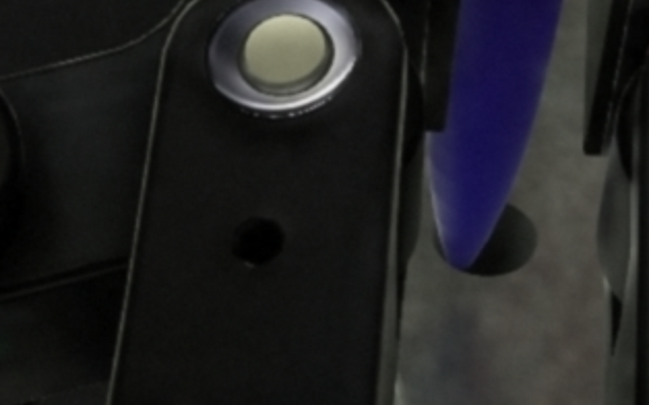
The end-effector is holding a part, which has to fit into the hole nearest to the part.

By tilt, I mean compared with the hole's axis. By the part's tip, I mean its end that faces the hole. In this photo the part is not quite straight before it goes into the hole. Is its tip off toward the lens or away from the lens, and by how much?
Away from the lens, 13°

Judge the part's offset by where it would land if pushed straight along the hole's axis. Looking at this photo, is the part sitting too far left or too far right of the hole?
It's sitting too far left.

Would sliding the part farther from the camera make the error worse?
No
